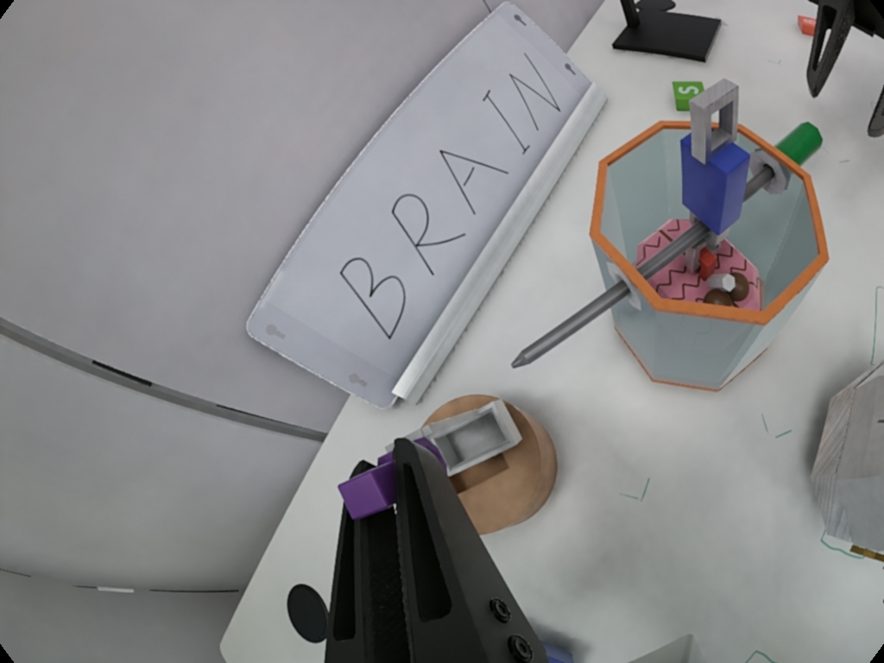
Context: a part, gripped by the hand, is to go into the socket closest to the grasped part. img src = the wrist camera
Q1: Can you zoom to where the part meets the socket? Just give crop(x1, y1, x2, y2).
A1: crop(180, 210, 570, 600)
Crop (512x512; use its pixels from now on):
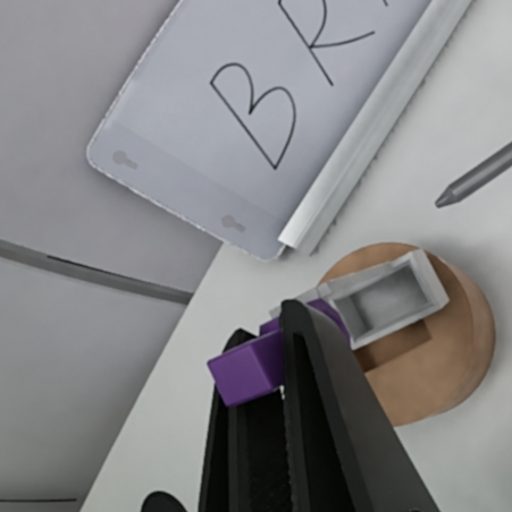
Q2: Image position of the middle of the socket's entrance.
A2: [380, 334]
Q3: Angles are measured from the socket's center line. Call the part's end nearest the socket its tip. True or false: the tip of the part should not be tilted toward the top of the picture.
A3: True
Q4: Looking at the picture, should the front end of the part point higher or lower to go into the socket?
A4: lower
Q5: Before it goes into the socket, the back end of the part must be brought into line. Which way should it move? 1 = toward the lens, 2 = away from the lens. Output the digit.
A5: 2
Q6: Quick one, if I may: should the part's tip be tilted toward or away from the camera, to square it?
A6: Toward
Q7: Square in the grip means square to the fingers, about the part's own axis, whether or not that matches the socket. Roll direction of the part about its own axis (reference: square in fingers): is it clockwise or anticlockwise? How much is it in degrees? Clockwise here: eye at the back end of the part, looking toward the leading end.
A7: Clockwise, 5°
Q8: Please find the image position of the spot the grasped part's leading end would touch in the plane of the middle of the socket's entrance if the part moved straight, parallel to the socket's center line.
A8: [403, 298]
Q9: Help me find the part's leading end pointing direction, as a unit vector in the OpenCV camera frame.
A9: [0.39, 0.10, 0.92]
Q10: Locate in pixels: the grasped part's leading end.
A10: [394, 295]
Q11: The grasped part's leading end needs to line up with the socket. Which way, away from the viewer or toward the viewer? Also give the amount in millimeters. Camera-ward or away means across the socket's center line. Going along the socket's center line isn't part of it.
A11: Away, 7 mm
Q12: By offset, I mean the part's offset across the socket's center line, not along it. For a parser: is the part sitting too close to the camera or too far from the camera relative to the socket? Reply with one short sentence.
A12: It is too close to the camera.
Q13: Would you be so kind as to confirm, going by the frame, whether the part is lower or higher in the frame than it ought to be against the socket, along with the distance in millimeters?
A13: Higher, 16 mm
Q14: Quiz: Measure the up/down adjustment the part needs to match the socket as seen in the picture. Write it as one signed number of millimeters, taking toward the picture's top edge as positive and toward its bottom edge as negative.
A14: -16 mm
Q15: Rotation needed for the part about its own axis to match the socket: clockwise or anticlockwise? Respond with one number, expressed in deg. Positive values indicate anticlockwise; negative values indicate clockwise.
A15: 3
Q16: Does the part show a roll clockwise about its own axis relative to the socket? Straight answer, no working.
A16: Yes
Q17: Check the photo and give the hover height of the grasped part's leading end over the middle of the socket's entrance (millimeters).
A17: 10 mm
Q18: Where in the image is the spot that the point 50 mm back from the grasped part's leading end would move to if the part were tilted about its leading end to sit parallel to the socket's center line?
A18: [326, 275]
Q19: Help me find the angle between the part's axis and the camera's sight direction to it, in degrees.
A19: 19°
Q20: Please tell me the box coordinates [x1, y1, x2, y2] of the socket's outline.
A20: [333, 286, 432, 379]
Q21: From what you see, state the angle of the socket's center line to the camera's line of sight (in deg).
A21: 26°
